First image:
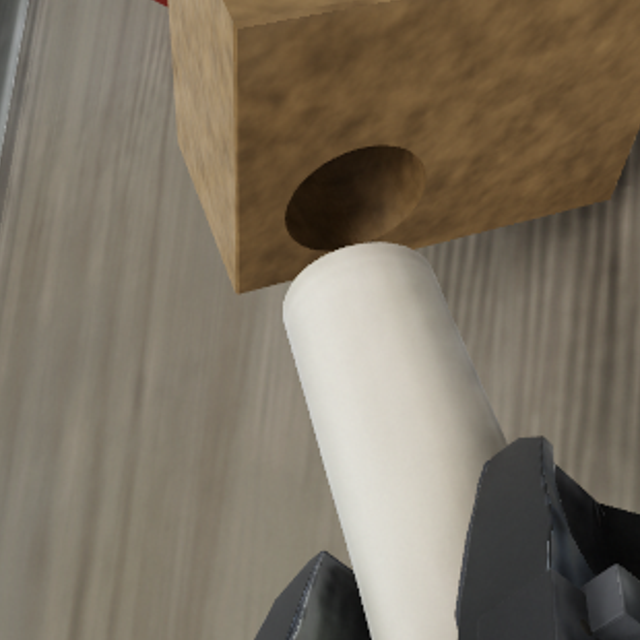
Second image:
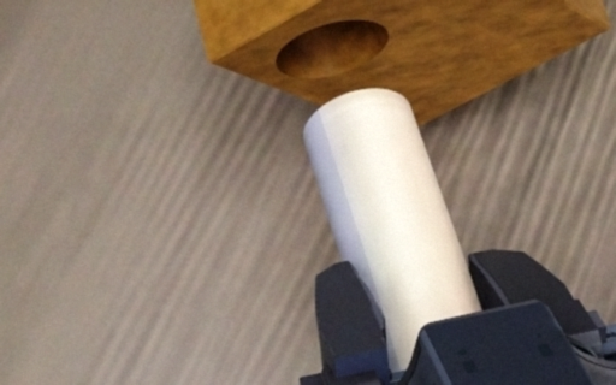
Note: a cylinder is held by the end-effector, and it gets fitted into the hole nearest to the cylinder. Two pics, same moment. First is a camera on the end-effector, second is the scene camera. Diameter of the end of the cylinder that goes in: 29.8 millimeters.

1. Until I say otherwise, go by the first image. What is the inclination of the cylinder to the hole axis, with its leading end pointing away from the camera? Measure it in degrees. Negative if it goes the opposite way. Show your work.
If it were straight, the cylinder would be seen about 58° from end-on
It's seen about 50° from end-on
Its rear end leans 58 - 50 = 8° closer to the camera, so its leading end points farther from the camera
So: 8
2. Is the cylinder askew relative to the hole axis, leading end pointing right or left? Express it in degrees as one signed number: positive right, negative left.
4
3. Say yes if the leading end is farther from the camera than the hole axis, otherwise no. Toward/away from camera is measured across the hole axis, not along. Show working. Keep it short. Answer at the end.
The first image: leading end at x=358, y=296, hole at x=357, y=200
The second image: leading end at x=356, y=121, hole at x=332, y=49
Let g be the gap along the axis, d the offset away from the first image's camera, and s the offset to the right in the first image
s ≈ -8.0 mm
In the first image it looks 16.2 mm out along the axis: 0.8 g + 0.59 d + 0.01 s = 16.2
In the second image it looks 1.2 mm across the axis (right is positive): -0.66 d + 0.75 s = 1.2
Solving: g = 28.4 mm, d = -10.9 mm
So: No
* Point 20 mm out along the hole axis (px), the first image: x=392, y=272
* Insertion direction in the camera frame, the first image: [-0.35, -0.74, 0.58]
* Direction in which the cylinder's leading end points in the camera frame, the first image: [-0.24, -0.68, 0.69]
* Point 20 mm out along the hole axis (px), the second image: x=350, y=114
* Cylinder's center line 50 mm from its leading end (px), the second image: x=408, y=280
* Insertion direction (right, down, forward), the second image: [-0.23, -0.90, 0.37]
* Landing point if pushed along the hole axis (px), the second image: x=330, y=27
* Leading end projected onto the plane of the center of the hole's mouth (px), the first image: x=308, y=188
